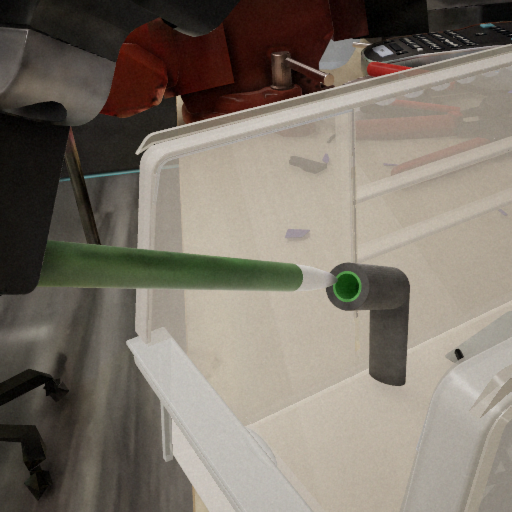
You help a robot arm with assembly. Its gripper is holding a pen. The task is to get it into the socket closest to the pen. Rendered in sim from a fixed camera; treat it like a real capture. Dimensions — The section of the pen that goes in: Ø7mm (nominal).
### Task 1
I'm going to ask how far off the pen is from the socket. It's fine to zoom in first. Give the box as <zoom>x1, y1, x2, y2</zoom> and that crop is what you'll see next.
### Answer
<zoom>290, 230, 390, 330</zoom>
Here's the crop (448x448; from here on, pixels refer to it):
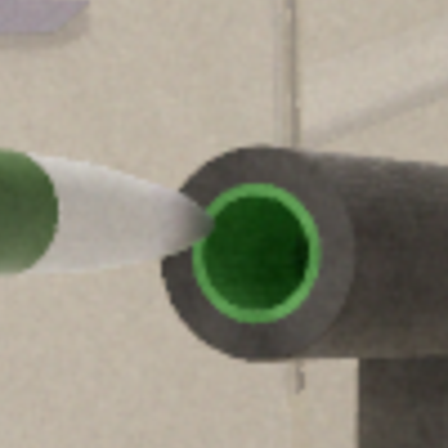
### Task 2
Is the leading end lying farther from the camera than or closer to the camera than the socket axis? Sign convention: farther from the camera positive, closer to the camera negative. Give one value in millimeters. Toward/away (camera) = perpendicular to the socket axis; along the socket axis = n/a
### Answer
2.9
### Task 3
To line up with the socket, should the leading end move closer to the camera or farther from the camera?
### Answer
closer
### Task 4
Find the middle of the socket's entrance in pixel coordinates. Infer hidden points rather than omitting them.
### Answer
[255, 253]
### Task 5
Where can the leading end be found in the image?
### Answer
[207, 224]
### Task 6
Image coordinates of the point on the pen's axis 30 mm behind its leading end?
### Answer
[17, 213]
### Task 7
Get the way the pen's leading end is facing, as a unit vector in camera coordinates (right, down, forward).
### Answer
[0.54, 0.06, 0.84]
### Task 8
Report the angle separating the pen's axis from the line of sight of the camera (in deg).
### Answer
25°
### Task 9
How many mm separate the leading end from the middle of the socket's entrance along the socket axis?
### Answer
2.6 mm
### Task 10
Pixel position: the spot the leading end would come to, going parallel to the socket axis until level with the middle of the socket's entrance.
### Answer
[222, 225]
